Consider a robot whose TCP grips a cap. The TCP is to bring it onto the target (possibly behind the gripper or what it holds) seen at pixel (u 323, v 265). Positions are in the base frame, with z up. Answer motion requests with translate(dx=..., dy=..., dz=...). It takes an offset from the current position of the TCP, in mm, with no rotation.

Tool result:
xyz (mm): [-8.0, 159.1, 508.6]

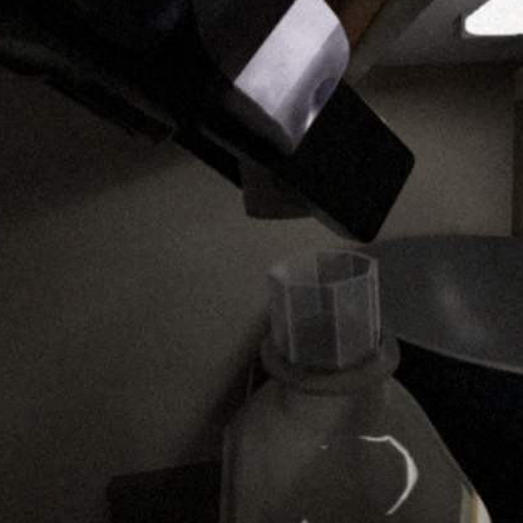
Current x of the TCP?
-8.0

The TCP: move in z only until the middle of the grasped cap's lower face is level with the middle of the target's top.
translate(dx=0.0, dy=0.0, dz=-14.5)
